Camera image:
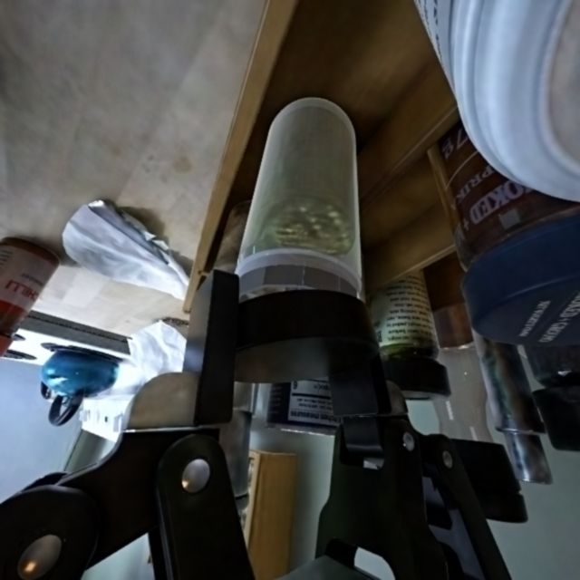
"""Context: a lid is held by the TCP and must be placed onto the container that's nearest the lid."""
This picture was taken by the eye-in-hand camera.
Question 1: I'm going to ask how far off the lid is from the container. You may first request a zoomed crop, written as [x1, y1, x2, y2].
[140, 180, 400, 440]
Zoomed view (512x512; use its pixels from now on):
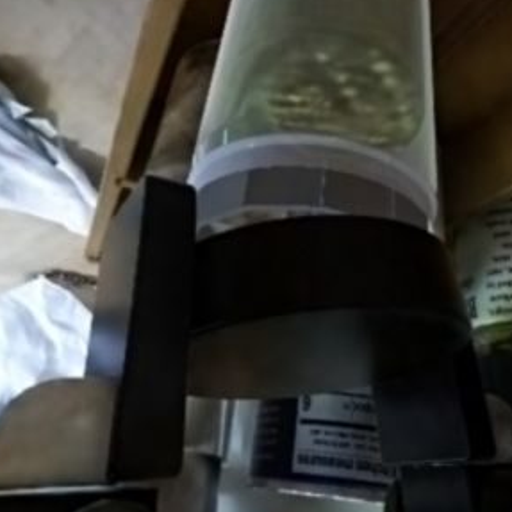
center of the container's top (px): (304, 266)
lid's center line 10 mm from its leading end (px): (307, 349)
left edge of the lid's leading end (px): (147, 304)
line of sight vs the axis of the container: 67°
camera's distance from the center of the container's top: 9.0 cm
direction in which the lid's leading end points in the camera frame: [-0.11, -0.85, 0.51]
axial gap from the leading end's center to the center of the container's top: 6.0 mm
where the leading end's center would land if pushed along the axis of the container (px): (303, 258)
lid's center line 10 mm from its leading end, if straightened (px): (294, 349)
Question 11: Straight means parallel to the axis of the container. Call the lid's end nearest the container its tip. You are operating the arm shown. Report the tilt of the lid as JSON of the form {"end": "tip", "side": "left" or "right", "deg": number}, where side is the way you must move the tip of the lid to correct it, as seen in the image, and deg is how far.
{"end": "tip", "side": "right", "deg": 12}
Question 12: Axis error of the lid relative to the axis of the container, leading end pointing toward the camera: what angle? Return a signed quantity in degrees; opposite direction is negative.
-2
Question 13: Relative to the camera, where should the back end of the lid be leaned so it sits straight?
Away from the camera
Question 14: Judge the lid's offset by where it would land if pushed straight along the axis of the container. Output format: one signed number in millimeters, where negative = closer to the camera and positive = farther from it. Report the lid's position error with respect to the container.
-3.6
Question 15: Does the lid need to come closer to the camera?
No.
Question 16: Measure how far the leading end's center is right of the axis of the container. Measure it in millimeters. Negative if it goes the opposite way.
-0.3
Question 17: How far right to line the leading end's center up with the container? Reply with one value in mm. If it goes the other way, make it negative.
0.3
